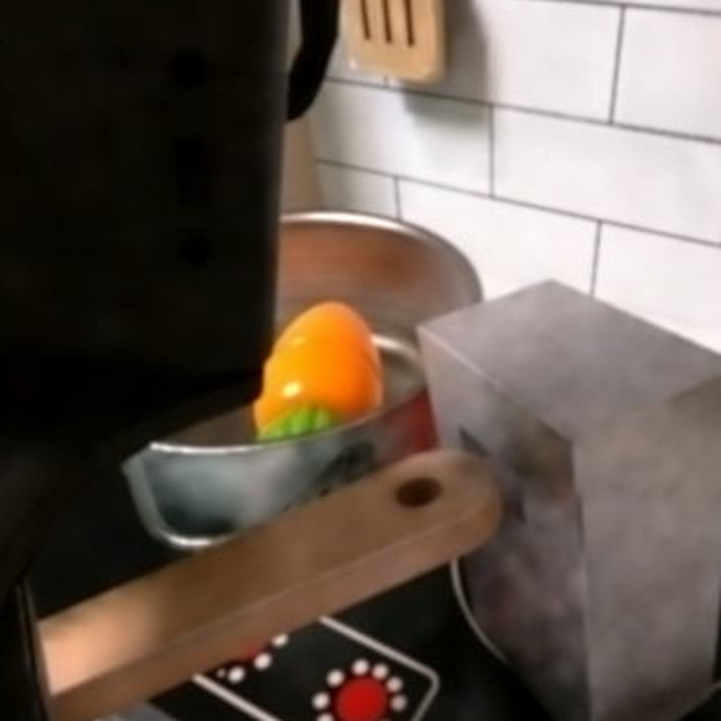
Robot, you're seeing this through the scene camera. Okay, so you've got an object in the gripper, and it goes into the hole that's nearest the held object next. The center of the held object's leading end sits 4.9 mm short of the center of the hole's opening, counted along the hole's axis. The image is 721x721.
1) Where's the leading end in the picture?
(490, 478)
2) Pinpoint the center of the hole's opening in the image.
(490, 472)
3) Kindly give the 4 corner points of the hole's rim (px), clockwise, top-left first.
(457, 422), (520, 478), (526, 527), (465, 467)
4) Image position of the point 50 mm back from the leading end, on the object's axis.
(183, 617)
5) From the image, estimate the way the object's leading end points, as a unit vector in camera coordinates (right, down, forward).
[0.86, -0.36, 0.37]
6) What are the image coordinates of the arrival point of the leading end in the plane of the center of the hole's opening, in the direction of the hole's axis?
(514, 467)
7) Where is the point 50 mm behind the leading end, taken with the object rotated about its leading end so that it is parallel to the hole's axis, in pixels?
(185, 619)
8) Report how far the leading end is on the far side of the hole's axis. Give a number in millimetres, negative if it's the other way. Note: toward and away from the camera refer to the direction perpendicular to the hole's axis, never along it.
-12.0
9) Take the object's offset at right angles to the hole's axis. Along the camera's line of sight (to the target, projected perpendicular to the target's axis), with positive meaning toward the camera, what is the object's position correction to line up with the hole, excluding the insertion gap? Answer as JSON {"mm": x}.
{"mm": -12.0}
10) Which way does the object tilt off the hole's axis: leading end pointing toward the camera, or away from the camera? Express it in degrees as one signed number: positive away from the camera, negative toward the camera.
1
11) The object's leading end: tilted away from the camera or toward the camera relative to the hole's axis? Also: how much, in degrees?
away, 1°
